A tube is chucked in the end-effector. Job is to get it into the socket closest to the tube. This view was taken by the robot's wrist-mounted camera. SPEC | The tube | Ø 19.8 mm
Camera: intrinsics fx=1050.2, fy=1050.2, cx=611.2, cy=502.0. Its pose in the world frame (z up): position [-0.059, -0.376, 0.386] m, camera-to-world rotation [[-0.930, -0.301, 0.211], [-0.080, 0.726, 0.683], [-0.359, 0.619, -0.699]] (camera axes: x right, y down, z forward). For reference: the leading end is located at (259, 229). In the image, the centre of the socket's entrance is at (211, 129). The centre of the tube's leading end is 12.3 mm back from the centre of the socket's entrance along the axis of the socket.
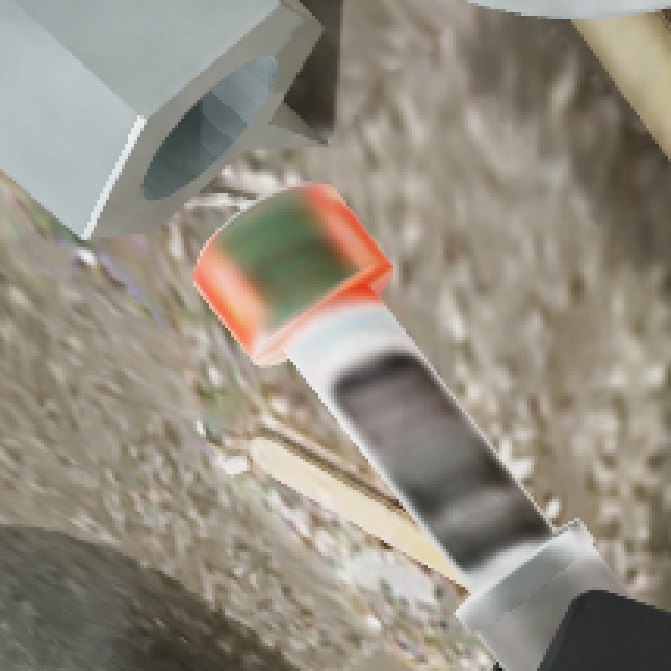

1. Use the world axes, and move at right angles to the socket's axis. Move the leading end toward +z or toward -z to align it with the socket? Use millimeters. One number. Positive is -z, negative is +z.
+6
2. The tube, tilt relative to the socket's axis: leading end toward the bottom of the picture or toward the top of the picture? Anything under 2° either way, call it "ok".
up
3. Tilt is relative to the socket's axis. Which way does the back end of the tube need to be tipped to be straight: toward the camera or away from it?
The back end needs to be tipped away from the camera.
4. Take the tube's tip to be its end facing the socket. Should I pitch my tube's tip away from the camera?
No.
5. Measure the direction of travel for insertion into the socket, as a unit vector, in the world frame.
[0.82, -0.58, 0.00]
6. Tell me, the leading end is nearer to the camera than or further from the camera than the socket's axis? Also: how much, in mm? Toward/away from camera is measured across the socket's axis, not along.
4 mm nearer
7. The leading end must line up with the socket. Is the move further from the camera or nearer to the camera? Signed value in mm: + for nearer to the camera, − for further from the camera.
-4
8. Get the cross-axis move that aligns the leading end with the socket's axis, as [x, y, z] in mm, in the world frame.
[-0.3, -0.5, -6.2]
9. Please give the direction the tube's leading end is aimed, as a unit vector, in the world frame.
[0.79, -0.57, -0.23]
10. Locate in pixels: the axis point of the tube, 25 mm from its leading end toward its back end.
(389, 399)
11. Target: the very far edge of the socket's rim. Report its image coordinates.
(228, 148)
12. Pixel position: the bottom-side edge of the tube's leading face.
(191, 280)
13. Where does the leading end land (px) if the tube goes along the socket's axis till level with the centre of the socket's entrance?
(176, 152)
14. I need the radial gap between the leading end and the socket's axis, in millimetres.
6
